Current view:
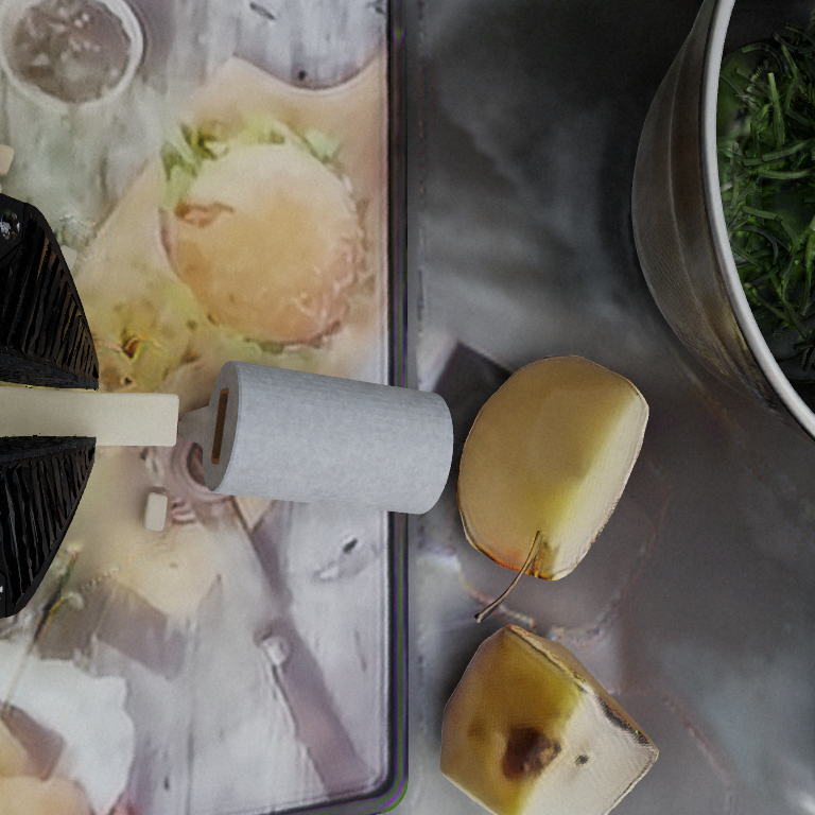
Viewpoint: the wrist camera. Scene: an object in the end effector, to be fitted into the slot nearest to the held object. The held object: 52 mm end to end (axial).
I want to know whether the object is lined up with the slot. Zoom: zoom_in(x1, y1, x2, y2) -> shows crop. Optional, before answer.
zoom_in(0, 280, 300, 580)
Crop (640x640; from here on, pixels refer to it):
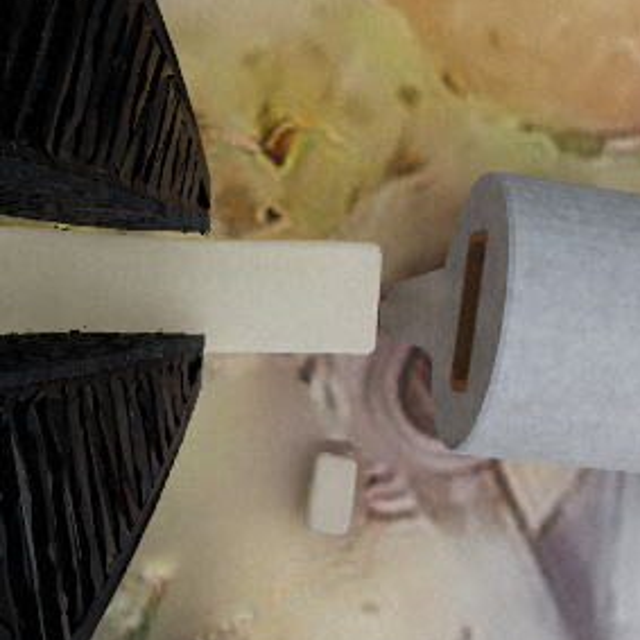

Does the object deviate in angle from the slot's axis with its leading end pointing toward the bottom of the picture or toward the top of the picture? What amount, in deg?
up, 6°

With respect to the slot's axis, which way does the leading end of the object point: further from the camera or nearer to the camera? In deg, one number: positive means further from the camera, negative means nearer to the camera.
-2

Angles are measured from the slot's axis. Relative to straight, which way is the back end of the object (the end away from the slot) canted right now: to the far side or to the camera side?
Far side

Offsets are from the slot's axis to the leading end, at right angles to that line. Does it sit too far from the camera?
Yes.

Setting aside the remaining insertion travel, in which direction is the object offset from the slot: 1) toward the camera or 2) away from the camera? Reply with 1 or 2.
2

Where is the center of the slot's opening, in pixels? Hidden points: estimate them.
(468, 310)

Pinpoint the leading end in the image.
(378, 298)

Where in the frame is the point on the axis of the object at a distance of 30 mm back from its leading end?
(67, 287)

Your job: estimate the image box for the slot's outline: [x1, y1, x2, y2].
[451, 240, 486, 381]

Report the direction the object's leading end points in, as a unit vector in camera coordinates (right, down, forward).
[0.92, 0.04, 0.38]

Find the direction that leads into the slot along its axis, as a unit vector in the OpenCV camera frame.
[0.90, 0.14, 0.41]

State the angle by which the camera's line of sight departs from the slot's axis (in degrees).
76°

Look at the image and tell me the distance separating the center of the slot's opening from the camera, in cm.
21.5 cm

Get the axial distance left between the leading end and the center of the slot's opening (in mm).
9.0 mm

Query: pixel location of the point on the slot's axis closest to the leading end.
(382, 299)

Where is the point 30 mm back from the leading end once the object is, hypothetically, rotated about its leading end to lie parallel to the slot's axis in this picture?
(70, 257)

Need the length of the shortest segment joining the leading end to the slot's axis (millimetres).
1.9 mm
